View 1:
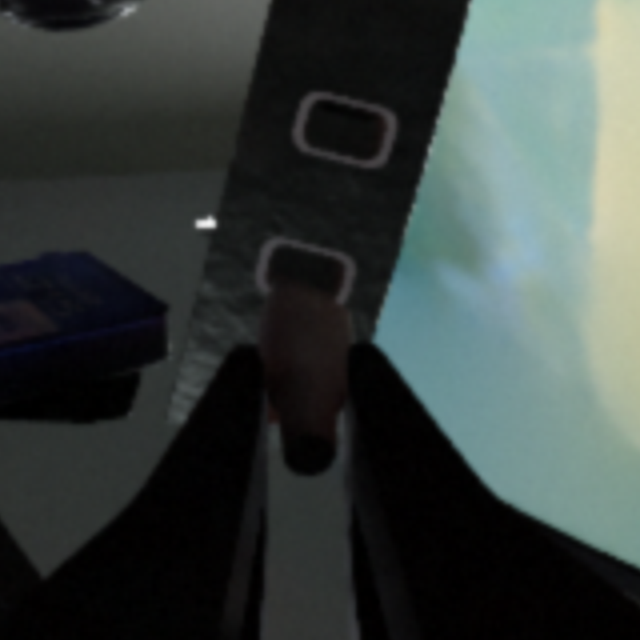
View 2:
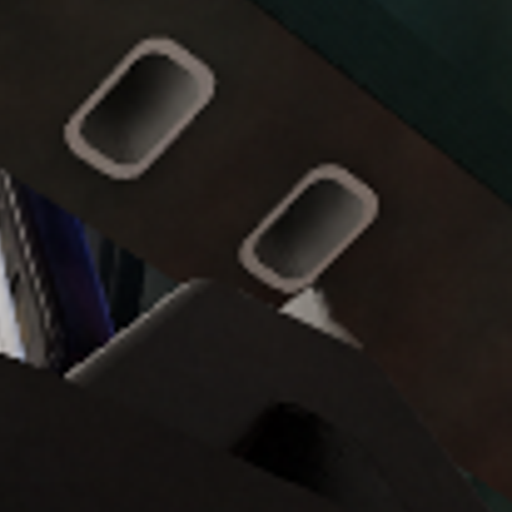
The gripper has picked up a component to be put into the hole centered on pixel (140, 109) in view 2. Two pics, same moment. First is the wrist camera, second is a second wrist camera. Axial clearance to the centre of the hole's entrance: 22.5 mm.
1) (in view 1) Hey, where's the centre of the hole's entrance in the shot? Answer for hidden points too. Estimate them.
(305, 273)

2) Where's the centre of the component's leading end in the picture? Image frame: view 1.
(304, 290)

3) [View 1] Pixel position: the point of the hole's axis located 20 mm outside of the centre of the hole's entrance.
(290, 343)

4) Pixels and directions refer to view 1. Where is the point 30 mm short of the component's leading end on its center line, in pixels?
(308, 442)

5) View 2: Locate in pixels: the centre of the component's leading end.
(284, 313)

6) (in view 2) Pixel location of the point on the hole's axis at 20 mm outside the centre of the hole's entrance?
(198, 246)

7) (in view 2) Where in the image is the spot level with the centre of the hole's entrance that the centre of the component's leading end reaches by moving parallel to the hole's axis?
(212, 156)

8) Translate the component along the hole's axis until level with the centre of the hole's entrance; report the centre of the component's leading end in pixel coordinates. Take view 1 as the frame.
(318, 218)

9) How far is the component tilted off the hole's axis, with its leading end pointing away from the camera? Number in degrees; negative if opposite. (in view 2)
-2.3

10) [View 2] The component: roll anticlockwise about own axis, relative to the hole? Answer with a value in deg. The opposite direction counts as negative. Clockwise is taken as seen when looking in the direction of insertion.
-8.9

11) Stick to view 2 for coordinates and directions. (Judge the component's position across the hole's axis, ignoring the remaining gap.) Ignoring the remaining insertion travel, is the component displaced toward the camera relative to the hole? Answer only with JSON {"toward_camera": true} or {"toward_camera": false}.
{"toward_camera": false}

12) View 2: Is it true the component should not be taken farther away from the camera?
Yes

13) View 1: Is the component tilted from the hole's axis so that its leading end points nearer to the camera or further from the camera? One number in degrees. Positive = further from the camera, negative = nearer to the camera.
-0.6

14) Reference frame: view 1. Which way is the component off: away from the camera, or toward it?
toward

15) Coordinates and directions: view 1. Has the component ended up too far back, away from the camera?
No
